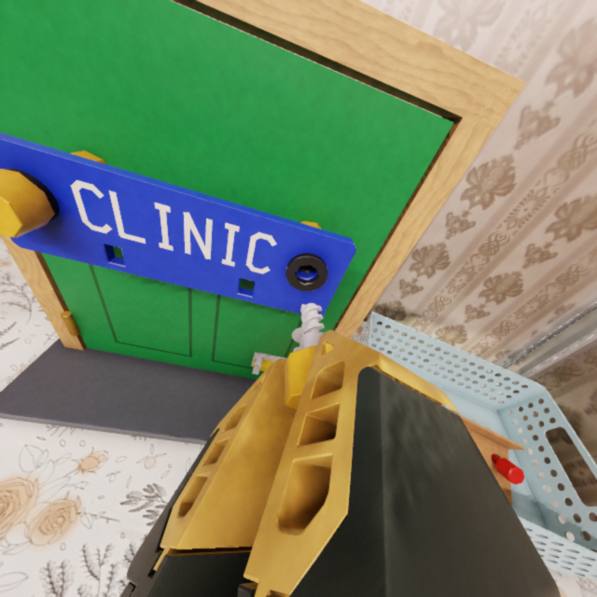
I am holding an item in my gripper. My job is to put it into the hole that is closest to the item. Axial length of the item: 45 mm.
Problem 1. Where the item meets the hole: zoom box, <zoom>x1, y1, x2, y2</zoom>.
<zoom>240, 250, 380, 390</zoom>
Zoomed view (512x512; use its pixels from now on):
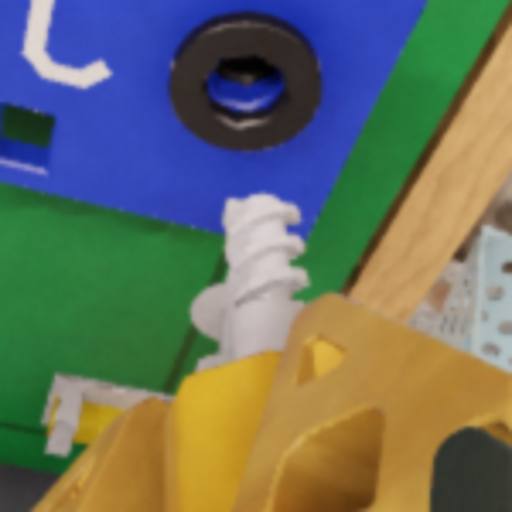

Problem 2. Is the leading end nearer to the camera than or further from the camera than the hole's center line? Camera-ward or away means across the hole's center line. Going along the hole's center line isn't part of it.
further

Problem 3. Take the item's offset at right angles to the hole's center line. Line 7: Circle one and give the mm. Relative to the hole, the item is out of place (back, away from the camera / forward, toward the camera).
Back, away from the camera, 2.4 mm

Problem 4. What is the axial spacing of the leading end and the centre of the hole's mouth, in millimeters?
24.2 mm

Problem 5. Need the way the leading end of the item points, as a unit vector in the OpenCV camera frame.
[-0.04, -0.76, 0.65]

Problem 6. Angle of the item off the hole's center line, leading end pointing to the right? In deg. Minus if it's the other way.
-4

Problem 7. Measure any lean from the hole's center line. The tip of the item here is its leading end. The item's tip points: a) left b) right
a

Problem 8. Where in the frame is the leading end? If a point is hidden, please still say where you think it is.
[260, 206]

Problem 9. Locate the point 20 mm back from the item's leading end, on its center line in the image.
[272, 338]

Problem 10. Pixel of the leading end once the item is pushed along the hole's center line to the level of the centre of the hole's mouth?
[259, 104]

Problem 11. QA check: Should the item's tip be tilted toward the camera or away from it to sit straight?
The tip should be tilted 10° away from the camera.

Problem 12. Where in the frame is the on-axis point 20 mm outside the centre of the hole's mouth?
[244, 173]

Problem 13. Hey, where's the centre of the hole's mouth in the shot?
[245, 91]
